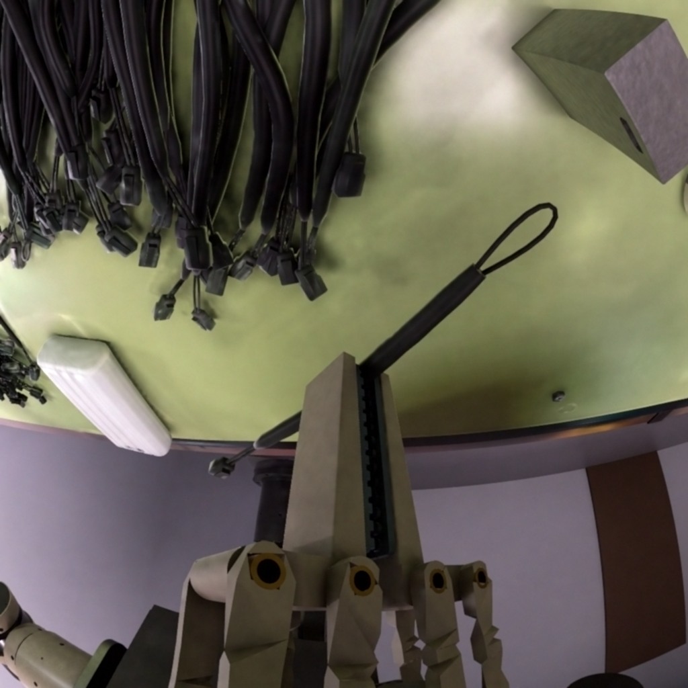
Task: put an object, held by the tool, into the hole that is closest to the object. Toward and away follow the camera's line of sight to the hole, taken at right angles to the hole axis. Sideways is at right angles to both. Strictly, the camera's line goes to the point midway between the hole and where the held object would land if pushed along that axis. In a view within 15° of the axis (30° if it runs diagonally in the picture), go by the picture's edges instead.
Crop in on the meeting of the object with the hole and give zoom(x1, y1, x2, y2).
zoom(368, 50, 688, 370)
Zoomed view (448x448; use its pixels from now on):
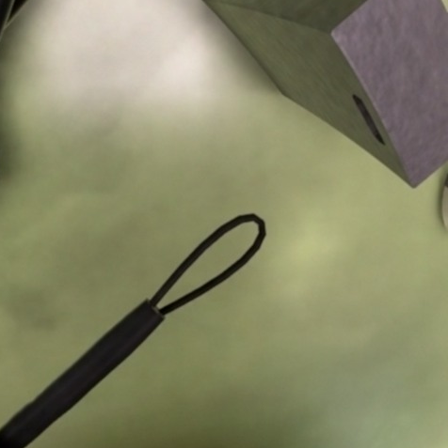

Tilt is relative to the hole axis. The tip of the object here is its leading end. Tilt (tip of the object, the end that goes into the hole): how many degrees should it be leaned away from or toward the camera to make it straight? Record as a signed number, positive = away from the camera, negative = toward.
-10°

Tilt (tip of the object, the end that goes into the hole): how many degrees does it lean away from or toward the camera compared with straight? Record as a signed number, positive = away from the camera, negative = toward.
10°

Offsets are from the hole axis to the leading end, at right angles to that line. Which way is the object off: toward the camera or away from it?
Toward the camera, 4 mm.

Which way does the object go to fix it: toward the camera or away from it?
Away from the camera, 4 mm.

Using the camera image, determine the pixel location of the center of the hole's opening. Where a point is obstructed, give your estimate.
(368, 119)

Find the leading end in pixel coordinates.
(263, 219)

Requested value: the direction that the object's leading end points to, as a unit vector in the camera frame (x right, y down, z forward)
[0.65, -0.55, -0.52]

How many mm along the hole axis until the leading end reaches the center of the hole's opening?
28 mm

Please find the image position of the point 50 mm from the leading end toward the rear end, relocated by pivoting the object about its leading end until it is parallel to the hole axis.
(68, 375)

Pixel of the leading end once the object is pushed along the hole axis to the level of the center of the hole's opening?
(379, 123)

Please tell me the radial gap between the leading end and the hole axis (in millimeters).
4 mm
